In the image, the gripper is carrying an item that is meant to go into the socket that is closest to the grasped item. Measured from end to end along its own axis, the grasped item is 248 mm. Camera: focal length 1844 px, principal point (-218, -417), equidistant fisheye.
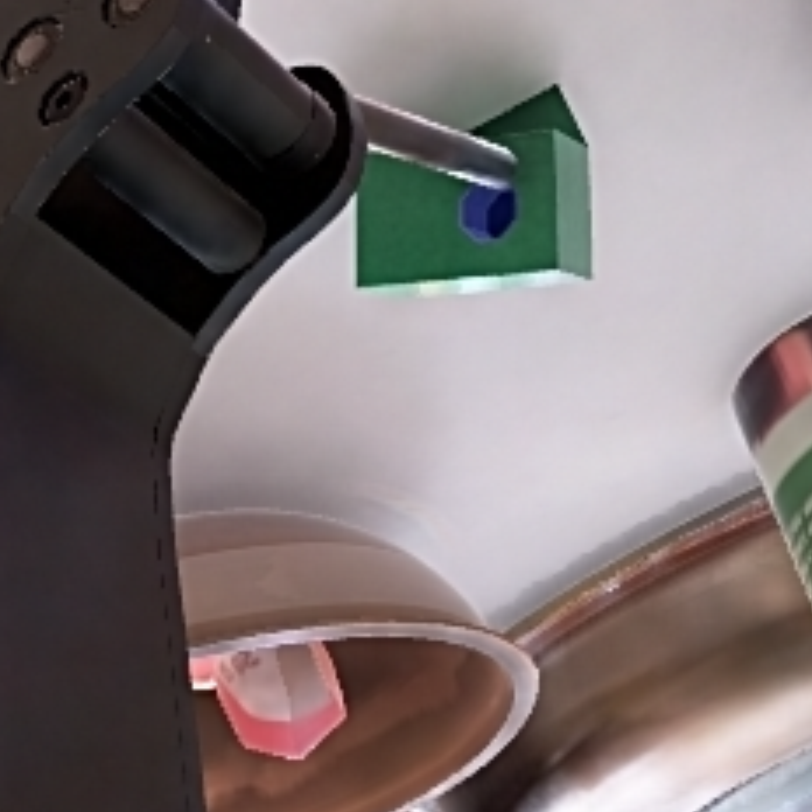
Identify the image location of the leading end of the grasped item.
(501, 168)
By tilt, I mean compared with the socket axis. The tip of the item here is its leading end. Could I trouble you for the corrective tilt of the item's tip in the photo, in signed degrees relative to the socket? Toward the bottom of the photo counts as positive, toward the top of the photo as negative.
+2°
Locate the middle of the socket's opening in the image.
(489, 209)
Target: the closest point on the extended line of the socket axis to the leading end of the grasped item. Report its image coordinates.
(488, 208)
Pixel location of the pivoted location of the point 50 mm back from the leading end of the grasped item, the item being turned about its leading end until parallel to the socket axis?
(418, 132)
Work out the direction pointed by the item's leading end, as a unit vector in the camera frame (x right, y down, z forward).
[0.64, 0.37, 0.67]
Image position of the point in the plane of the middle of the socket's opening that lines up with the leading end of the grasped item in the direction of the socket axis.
(501, 168)
